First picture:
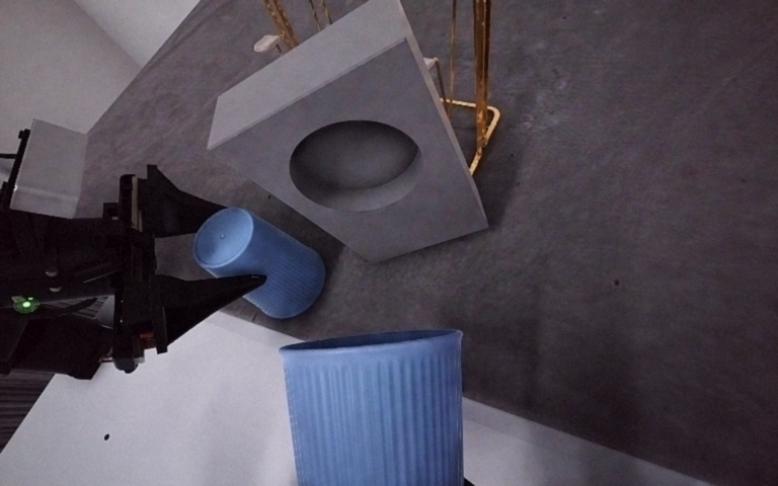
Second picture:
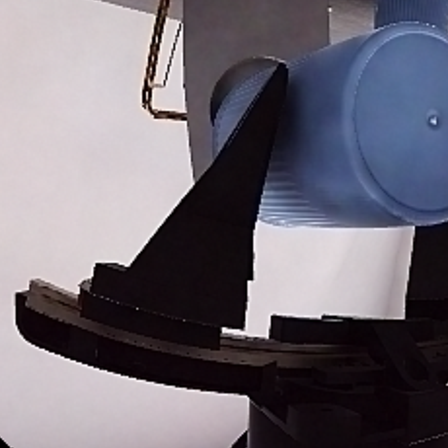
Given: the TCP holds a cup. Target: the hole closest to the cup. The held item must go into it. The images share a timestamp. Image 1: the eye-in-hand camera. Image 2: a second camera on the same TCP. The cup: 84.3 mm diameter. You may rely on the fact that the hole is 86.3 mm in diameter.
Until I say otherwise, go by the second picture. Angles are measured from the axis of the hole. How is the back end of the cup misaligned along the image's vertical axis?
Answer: Tilted up
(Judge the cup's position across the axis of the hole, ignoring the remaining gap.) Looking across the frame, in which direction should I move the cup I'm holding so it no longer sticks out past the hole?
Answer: To the right.
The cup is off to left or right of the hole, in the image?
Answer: Left
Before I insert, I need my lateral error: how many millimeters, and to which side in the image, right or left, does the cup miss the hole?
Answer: 3.9 mm, left
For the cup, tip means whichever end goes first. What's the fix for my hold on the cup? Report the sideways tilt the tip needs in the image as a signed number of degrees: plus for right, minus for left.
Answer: 7°
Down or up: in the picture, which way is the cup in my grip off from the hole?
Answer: down
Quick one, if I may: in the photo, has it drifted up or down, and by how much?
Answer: Down, 7.8 mm
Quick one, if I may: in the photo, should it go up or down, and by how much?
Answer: Up, 7.8 mm
